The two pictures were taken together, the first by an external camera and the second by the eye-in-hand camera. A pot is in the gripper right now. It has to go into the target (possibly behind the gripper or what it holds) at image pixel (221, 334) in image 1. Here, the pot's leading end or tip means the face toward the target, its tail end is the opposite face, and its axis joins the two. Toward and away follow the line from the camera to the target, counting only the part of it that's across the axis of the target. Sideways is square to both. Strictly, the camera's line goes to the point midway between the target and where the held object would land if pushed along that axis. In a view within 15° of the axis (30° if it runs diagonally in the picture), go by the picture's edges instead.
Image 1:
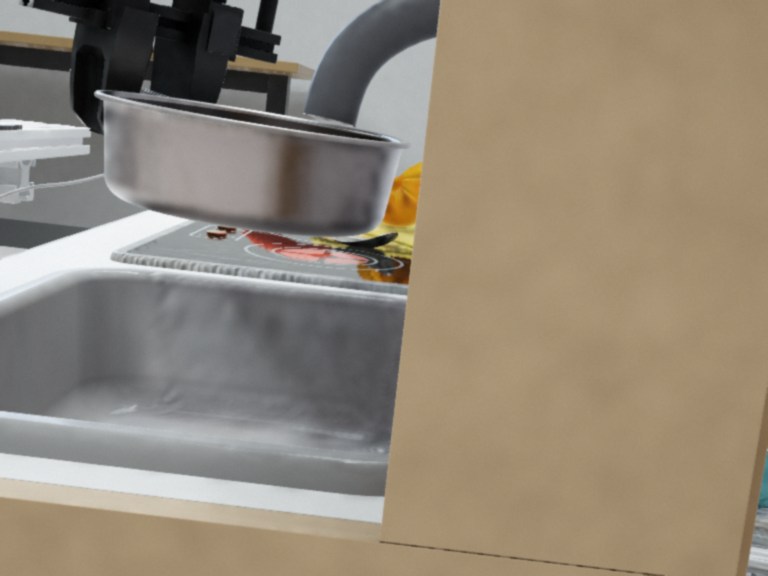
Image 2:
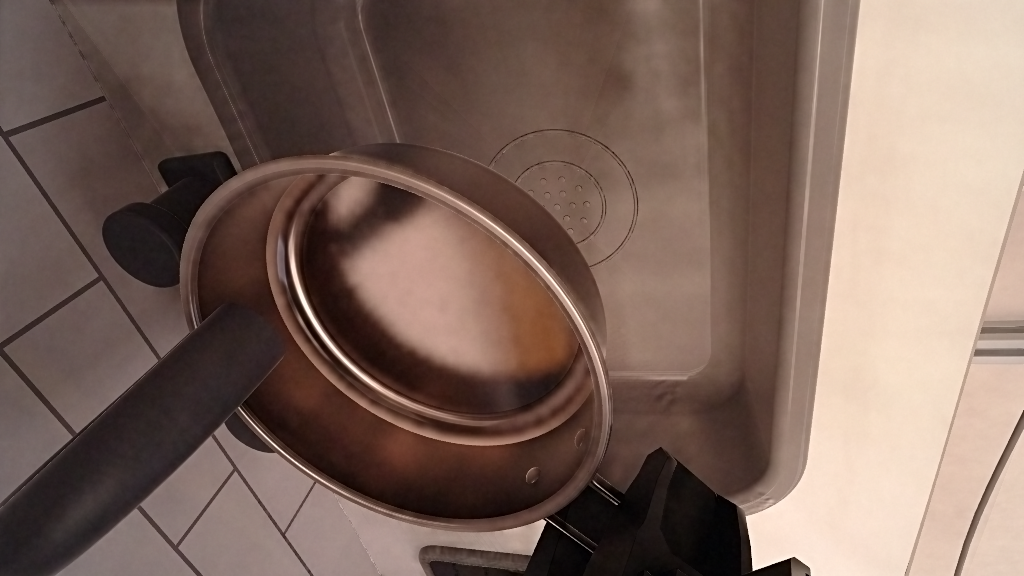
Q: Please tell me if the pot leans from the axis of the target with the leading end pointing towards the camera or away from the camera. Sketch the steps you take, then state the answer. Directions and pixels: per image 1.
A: If it were straight, the pot would be seen about 84° from end-on
It's seen about 83° from end-on
Its tail end leans 84 - 83 = 1° towards the camera, so its leading end points away from the camera
Answer: Away
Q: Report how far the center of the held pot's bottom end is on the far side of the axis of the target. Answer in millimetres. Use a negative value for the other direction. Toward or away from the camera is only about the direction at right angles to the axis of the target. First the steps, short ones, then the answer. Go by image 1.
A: Image 1: leading end at (244, 212), target at (221, 334)
Image 2: leading end at (436, 304), target at (526, 288)
Let g be the gap along the axis, d the offset away from image 1's camera, and s the offset to the right in image 1
s ≈ 3.9 mm
In image 1 it looks 38.6 mm out along the axis: 0.98 g + 0.21 d = 38.6
In image 2 it looks -19.9 mm across the axis (right is positive): 0.6 d - 0.8 s = -19.9
Solving: g = 45.4 mm, d = -28.0 mm
Answer: -28.0
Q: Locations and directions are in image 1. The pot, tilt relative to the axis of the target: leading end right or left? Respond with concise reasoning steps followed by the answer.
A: Leading end at (244, 212)
30 mm back along its center line: (257, 116)
If it were straight, that would be at (252, 115)
The difference has a component of 4.9 px right
At about 3.28 px/mm, that's 4.9 / 3.28 = 1.5 mm
Its tail end leans asin(1.5 / 30) = 3° that way, so its leading end points left
Answer: Left
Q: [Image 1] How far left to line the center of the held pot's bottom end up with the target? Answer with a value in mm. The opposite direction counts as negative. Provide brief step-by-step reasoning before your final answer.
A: Leading end at (244, 212), target at (221, 334)
Gap along the axis ≈ 45.4 mm
Pushed straight in, it lands at (231, 353)
Its miss has a component of 11.9 px right
Scale that way ≈ 3.05 px/mm
Offset = 11.9 / 3.05 = 3.9 mm
Answer: 3.9
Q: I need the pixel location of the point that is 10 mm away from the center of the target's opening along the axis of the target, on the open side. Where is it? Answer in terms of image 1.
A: (223, 305)
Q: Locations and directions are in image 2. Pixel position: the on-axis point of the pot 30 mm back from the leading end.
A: (380, 386)
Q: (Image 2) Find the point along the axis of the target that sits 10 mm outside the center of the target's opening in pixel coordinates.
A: (520, 306)
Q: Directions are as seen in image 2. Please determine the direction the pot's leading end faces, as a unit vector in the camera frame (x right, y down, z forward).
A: [0.28, -0.55, 0.79]
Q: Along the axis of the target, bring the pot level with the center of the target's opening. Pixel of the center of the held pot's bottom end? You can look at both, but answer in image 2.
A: (484, 219)
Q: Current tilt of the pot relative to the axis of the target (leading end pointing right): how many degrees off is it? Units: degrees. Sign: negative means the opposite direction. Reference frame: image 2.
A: 3
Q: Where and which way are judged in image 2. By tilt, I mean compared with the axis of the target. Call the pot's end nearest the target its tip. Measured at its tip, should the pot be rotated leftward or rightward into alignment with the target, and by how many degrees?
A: Leftward, 3°
